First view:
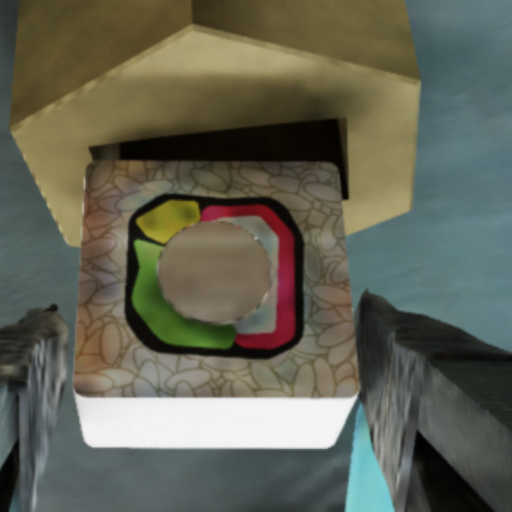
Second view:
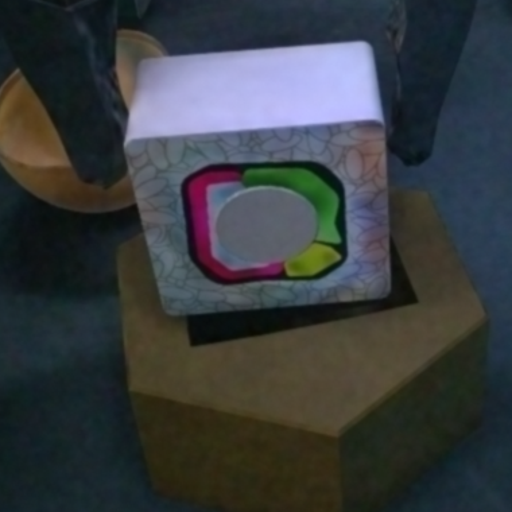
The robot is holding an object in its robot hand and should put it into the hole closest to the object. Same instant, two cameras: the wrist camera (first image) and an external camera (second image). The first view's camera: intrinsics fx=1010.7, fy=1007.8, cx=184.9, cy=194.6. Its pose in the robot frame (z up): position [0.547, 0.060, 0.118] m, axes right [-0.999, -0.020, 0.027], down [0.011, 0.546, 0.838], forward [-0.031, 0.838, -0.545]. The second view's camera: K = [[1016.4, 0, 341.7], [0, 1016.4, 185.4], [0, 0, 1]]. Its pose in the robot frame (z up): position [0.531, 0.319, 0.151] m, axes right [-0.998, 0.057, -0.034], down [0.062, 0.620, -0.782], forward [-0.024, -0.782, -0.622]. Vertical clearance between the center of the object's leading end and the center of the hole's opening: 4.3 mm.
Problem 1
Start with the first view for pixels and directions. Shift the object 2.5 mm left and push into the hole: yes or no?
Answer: No. That move goes the wrong way. Roll the object 10 degrees counterclockwise, as seen from its back end. Move the object 2.5 mm right. Then slide it straight in.
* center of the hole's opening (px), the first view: [224, 174]
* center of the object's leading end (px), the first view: [209, 197]
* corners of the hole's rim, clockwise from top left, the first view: [87, 145], [346, 115], [349, 201], [119, 224]
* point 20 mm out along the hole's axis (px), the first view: [231, 286]
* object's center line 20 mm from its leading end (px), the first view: [211, 315]
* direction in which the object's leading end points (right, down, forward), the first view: [0.00, -0.86, 0.52]
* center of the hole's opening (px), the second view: [293, 278]
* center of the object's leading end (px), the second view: [277, 262]
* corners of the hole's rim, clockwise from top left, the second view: [175, 254], [383, 217], [419, 304], [190, 348]
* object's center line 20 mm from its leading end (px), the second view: [265, 172]
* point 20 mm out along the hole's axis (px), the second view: [285, 188]
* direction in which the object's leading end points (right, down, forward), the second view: [0.06, 0.76, 0.65]
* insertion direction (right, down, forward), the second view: [0.03, 0.78, 0.62]
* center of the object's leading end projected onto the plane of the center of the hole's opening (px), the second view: [279, 280]
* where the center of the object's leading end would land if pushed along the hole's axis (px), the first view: [208, 175]
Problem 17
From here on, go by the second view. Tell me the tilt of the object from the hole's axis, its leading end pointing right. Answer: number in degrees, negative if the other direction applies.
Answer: +1
